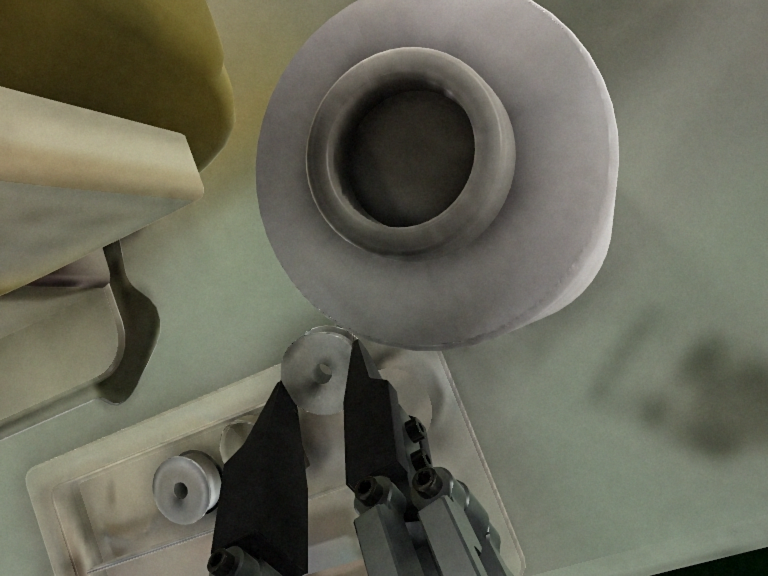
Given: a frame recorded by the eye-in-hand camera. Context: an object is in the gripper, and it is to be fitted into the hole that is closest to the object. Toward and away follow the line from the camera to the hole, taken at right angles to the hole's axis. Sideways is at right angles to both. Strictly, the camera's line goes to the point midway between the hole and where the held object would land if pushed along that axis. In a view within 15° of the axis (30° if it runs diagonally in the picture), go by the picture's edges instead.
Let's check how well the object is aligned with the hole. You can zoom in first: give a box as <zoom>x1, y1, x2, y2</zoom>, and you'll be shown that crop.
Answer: <zoom>220, 190, 490, 460</zoom>
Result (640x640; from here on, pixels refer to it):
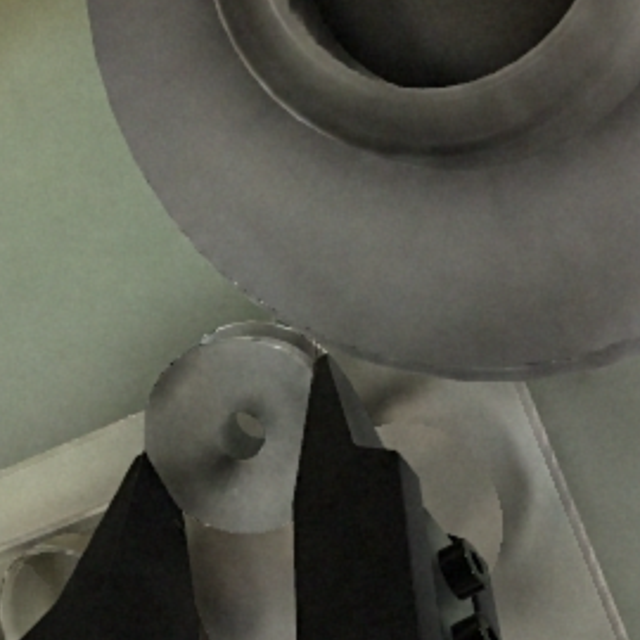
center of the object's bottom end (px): (259, 414)
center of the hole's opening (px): (406, 520)
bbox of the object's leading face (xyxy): [167, 320, 353, 506]
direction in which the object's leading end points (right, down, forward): [0.14, -0.14, 0.98]
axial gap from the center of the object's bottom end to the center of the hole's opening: 14.4 mm
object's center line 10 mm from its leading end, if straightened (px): (228, 424)
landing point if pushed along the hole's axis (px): (299, 401)
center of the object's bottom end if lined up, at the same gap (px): (373, 542)
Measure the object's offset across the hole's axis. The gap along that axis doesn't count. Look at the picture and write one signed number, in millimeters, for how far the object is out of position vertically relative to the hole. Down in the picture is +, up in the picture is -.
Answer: -21.7 mm
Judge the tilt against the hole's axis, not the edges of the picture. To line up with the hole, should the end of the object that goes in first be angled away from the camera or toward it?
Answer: toward
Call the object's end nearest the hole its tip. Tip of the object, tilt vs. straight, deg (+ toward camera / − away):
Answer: -5°
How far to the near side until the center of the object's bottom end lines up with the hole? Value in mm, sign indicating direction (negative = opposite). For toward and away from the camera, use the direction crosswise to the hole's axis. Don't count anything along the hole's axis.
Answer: 7.1
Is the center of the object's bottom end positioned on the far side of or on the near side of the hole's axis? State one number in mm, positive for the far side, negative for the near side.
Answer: 7.1
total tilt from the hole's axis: 12°
